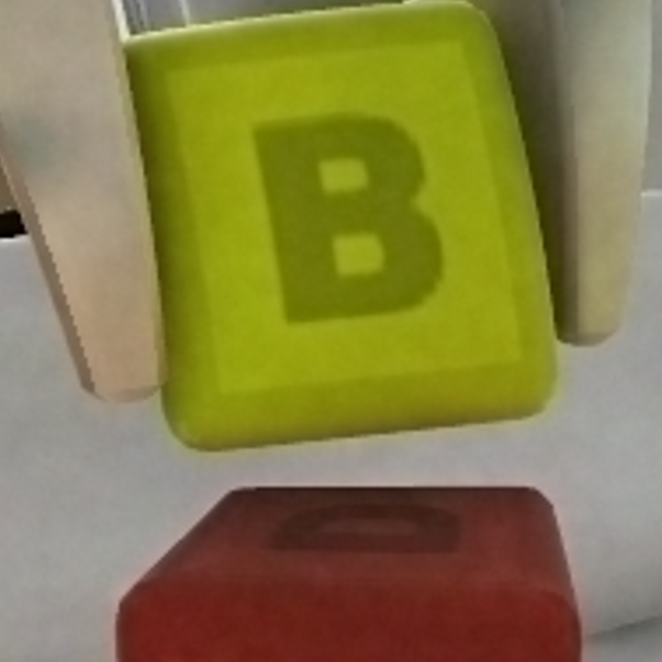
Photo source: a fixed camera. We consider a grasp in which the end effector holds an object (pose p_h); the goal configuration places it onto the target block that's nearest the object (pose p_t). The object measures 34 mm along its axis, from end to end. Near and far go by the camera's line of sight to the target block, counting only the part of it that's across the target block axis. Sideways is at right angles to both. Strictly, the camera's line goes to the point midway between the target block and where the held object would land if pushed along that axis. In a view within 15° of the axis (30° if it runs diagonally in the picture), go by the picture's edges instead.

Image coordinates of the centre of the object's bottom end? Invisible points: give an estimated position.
[341, 426]
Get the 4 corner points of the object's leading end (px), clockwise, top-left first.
[170, 434], [451, 404], [565, 418], [177, 458]
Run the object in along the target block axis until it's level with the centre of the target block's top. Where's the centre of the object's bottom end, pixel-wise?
[344, 483]
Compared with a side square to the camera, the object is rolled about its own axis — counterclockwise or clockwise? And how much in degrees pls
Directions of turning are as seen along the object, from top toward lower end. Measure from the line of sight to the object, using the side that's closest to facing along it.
Counterclockwise, 11°
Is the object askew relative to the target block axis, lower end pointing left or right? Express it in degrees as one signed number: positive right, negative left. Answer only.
2
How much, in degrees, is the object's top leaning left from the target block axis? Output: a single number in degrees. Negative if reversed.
2
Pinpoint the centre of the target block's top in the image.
[365, 527]
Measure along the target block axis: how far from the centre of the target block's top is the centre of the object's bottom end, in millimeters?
5.4 mm
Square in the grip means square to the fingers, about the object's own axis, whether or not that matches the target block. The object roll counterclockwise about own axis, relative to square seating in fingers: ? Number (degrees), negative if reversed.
-8
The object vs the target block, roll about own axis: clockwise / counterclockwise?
Counterclockwise
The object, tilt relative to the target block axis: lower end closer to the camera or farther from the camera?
Closer
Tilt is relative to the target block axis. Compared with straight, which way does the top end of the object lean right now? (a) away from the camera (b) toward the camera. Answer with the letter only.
a
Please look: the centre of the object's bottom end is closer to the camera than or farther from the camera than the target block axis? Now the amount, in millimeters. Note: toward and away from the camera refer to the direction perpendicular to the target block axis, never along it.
Farther, 15.2 mm
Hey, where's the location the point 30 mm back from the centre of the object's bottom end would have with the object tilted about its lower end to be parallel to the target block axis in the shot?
[299, 99]
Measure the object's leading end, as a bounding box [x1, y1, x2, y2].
[170, 404, 565, 458]
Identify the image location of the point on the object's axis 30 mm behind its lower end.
[290, 107]
